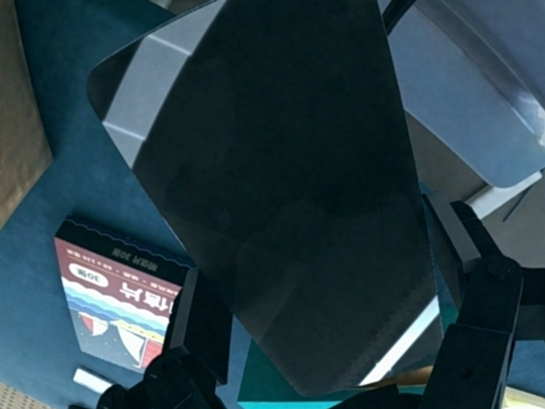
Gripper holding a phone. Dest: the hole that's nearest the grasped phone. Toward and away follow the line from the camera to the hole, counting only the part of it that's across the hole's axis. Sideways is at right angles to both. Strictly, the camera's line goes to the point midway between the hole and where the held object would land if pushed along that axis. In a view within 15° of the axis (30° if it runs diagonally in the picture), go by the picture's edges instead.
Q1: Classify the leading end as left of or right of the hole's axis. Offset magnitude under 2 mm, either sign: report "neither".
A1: neither
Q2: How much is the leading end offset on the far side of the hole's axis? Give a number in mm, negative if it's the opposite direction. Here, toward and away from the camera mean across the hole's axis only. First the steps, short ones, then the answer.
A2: Leading end at [372, 375], hole at [373, 379]
Gap along the axis ≈ 8.5 mm
Pushed straight in, it lands at [376, 383]
Its miss has a component of 4.8 px towards the camera
Scale that way ≈ 1.72 px/mm
Offset = 4.8 / 1.72 = 2.8 mm
Final answer: -2.8
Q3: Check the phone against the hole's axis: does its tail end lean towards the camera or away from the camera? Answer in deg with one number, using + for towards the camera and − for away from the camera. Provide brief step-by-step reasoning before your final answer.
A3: Leading end at [372, 375]
50 mm back along its center line: [344, 313]
If it were straight, that would be at [345, 317]
The difference has a component of 4.1 px away from the camera
At about 2.03 px/mm, that's 4.1 / 2.03 = 2.0 mm
Its tail end leans asin(2.0 / 50) = 2° that way, so its leading end points towards the camera
Final answer: -2
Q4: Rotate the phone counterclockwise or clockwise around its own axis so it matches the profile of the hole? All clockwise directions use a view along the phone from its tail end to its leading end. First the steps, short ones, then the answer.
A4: Across its leading end, its midline runs from [309, 392] to [438, 357]
Matched to the hole, that would run from [309, 378] to [440, 370]
So it's rolled about 13° counterclockwise
Final answer: Clockwise
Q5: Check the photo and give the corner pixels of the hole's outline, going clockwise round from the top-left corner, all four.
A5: [305, 373], [447, 365], [448, 383], [303, 390]
